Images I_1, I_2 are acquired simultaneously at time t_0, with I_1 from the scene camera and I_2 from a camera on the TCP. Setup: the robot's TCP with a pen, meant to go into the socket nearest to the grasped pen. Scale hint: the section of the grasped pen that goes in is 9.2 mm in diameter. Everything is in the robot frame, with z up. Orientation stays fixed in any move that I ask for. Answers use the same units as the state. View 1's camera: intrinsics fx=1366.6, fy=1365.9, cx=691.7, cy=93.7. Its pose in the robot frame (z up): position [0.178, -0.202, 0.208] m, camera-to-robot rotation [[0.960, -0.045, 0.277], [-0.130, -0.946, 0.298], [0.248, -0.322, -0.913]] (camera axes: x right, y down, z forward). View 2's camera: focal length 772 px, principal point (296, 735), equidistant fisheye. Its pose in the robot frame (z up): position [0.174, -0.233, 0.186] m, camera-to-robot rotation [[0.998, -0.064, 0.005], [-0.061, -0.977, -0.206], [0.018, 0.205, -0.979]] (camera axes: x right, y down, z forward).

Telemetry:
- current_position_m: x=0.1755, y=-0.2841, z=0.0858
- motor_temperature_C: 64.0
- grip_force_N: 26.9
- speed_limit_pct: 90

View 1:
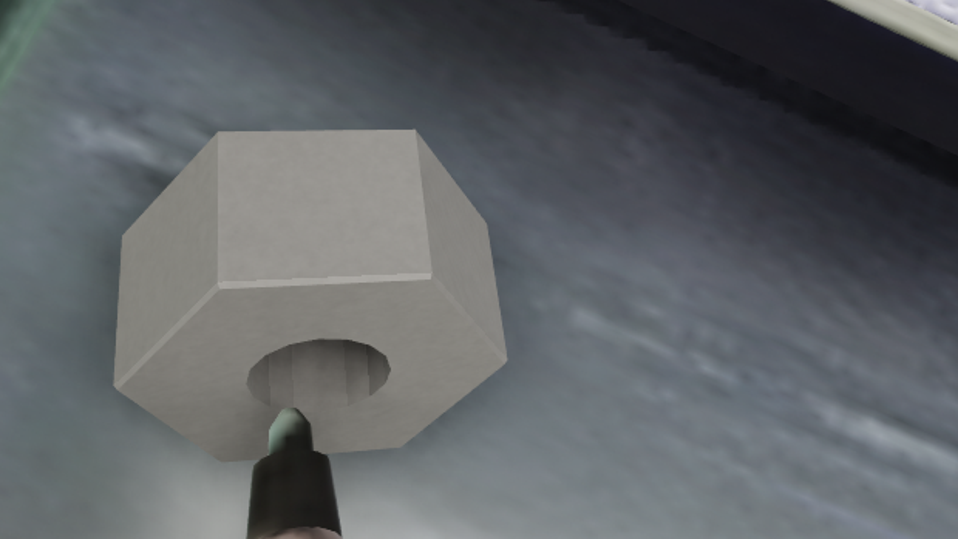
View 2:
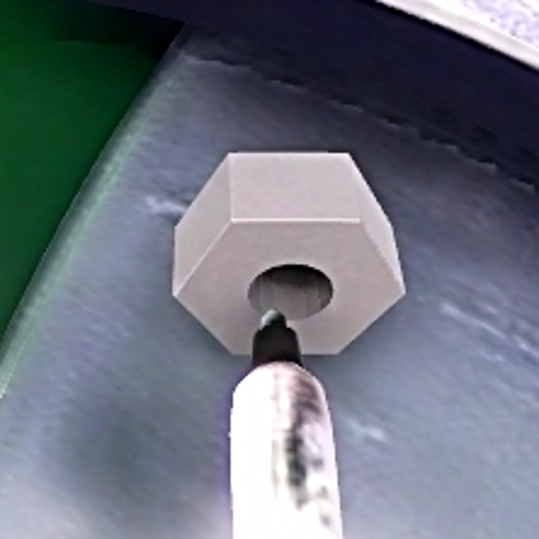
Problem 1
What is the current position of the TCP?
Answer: x=0.1755, y=-0.2841, z=0.0858
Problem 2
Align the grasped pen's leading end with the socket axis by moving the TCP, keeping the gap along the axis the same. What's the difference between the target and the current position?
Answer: x=0.0033, y=0.0007, z=0.0016
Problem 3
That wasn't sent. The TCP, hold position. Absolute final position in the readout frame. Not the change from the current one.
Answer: x=0.1755, y=-0.2841, z=0.0858
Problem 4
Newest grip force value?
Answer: 26.9 N
